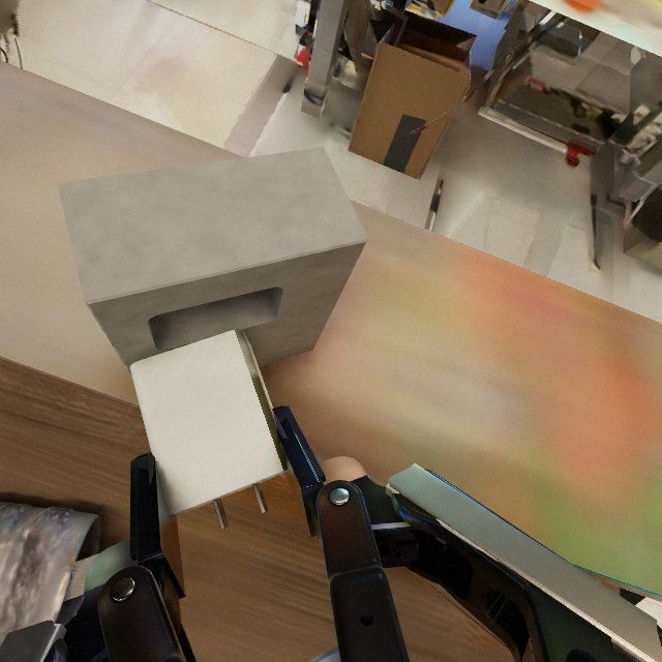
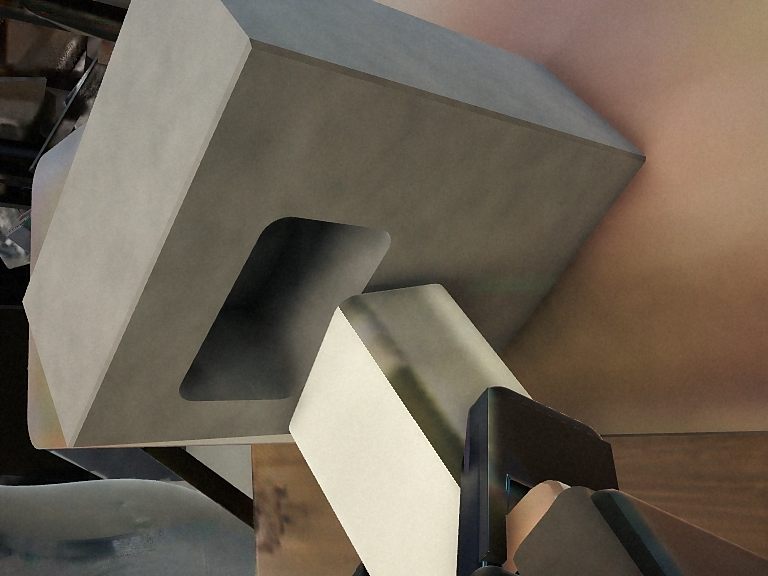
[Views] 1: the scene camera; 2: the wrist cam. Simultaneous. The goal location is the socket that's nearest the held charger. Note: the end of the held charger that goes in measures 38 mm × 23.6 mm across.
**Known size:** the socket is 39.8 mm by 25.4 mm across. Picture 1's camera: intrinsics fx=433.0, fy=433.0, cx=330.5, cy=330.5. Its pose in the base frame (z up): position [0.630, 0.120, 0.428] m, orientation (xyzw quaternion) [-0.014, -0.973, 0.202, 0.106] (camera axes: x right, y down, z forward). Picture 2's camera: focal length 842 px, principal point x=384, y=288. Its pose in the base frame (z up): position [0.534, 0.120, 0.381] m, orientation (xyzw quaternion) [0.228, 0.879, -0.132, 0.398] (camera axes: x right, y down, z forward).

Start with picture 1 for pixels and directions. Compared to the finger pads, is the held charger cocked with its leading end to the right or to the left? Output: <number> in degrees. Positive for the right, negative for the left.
-1
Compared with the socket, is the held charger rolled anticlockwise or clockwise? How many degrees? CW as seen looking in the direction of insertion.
anticlockwise, 12°
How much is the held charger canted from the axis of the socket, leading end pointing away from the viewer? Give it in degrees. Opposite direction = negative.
-1
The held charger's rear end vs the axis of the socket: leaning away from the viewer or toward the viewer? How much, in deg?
away, 1°
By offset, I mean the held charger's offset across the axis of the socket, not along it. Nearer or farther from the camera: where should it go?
nearer
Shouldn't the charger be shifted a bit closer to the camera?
Yes
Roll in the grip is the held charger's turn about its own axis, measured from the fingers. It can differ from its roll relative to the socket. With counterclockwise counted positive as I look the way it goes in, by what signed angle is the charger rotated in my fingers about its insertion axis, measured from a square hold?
9°
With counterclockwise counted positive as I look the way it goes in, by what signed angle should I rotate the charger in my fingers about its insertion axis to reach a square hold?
-9°
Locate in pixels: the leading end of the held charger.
x=193, y=354
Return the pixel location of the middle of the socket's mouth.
x=219, y=319
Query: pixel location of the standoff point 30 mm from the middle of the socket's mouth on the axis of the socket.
x=249, y=410
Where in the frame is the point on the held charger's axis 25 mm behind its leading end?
x=214, y=422
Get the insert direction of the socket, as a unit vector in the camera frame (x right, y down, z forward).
[-0.37, -0.88, 0.30]
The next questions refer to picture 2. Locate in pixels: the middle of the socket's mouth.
x=284, y=317
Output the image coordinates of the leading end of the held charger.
x=362, y=359
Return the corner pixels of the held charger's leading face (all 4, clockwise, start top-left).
x=336, y=293, x=446, y=277, x=384, y=412, x=283, y=436
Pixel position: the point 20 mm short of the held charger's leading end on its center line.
x=416, y=442
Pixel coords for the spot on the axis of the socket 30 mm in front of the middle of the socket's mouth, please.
x=366, y=459
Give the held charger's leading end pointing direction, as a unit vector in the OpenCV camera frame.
[-0.48, -0.66, 0.57]
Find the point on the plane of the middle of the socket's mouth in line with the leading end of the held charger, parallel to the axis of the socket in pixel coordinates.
x=362, y=358
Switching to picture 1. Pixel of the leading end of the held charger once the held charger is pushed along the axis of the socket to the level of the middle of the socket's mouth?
x=193, y=353
